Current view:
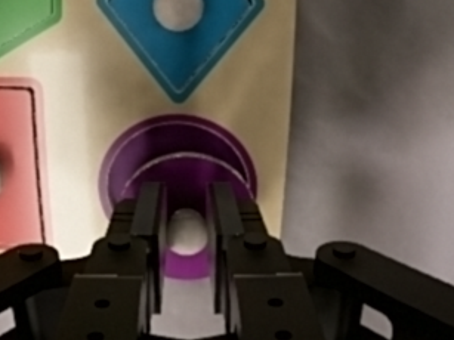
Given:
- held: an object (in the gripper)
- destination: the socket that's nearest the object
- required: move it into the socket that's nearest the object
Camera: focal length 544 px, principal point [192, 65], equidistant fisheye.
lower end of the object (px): [186, 217]
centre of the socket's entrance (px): [177, 190]
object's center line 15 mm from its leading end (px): [186, 239]
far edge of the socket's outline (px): [174, 251]
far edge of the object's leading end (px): [183, 275]
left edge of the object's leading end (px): [117, 213]
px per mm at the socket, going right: 3.3
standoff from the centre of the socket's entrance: 2.2 mm
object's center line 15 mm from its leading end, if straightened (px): [186, 241]
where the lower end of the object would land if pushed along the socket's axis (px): [186, 213]

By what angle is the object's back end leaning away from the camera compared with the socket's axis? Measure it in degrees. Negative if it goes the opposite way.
-2.1

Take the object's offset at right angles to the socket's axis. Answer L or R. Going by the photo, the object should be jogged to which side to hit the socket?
L

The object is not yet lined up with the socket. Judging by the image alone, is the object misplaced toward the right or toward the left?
Toward the right

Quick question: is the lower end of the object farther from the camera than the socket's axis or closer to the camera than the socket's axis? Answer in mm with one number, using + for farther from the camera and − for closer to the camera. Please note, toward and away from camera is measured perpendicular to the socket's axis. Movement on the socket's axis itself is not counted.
7.9

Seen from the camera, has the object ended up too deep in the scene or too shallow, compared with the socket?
Too deep
